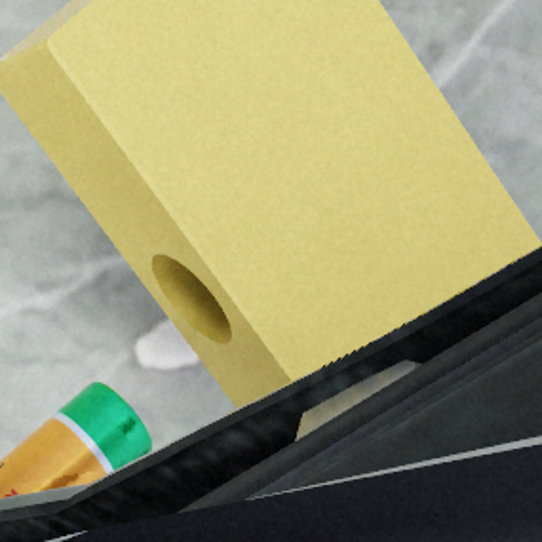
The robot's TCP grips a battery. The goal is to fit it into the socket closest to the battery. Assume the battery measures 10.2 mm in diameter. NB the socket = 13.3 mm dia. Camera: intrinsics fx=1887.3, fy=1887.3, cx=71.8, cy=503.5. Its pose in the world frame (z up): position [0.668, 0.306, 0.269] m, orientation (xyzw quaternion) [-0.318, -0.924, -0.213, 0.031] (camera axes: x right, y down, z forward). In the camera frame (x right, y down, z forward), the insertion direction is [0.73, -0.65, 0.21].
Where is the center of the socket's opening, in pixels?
(191, 299)
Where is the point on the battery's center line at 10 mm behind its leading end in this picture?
(63, 466)
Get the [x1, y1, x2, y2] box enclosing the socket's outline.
[151, 253, 231, 343]
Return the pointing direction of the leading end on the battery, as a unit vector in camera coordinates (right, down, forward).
[0.74, -0.64, 0.20]
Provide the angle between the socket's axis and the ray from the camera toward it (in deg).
71°
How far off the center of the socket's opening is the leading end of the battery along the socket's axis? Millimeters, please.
16.3 mm
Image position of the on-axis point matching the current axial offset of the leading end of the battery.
(89, 389)
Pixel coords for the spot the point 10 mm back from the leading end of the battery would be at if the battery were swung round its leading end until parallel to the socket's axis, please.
(64, 467)
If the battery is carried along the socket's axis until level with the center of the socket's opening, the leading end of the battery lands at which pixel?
(236, 315)
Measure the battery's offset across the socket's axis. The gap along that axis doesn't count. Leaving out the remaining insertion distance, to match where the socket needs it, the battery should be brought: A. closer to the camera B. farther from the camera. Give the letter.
B
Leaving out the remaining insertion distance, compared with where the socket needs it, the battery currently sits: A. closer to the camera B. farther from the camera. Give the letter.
A
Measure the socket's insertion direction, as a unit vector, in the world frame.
[-0.95, 0.04, -0.30]
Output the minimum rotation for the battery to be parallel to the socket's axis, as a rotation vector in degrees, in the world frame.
[0, -1, 0]
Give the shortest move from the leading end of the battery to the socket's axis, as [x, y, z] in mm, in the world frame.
[2.7, -1.3, -8.8]
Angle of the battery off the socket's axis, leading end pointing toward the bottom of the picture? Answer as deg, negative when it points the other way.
1
